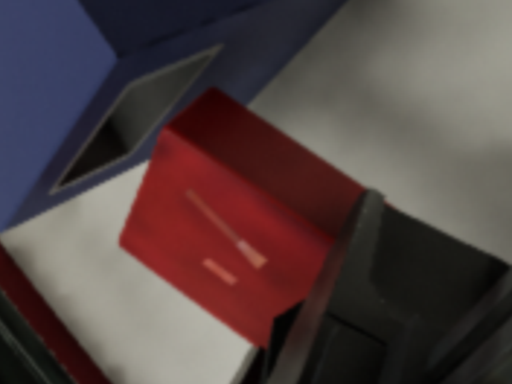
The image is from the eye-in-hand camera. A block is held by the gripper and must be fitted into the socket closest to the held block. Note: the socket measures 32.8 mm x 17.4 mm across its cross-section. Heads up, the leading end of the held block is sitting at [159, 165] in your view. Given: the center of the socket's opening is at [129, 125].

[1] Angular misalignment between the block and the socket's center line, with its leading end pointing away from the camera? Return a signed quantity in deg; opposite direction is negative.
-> 3
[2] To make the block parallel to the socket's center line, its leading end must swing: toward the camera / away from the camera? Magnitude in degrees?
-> toward, 3°
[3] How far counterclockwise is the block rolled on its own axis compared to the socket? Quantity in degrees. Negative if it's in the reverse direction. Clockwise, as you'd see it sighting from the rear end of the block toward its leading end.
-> -4
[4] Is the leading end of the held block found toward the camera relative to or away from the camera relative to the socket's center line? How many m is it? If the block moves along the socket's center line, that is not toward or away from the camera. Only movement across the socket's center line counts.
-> away, 0.0026 m
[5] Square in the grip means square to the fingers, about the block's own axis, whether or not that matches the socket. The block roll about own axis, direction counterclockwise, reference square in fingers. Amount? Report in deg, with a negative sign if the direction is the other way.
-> 2
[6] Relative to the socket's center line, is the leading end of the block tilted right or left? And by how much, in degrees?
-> left, 19°
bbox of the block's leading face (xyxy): [110, 81, 212, 242]
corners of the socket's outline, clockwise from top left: [128, 88], [214, 52], [130, 153], [54, 189]
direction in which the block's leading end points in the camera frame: [-0.78, -0.55, 0.31]
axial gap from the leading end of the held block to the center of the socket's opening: 0.0077 m
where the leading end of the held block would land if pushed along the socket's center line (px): [133, 127]
